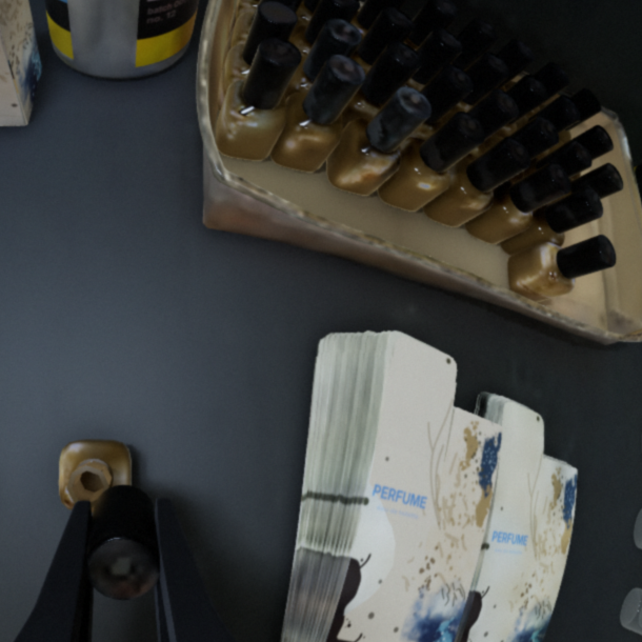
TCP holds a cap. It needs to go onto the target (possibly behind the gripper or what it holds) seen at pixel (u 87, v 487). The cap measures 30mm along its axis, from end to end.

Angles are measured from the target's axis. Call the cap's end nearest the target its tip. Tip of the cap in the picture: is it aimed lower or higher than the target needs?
higher

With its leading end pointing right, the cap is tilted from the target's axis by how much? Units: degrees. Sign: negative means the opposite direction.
0

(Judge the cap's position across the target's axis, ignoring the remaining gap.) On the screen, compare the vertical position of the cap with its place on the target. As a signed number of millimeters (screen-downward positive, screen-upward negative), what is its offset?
+5.4 mm

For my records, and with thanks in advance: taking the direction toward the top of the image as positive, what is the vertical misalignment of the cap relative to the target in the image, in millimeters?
-5.4 mm

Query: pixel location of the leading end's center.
[123, 512]

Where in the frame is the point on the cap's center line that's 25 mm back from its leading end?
[123, 559]

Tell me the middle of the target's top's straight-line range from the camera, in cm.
13.6 cm

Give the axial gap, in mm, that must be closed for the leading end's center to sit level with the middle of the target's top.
Hard to tell from nearly end-on: about 6 to 21 mm. A look from the side would help.

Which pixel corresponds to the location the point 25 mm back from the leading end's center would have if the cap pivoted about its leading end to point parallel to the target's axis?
[123, 531]

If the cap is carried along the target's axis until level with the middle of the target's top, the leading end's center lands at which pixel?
[123, 506]

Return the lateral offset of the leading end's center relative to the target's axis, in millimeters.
11.5 mm

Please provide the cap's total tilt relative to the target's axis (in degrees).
14 deg
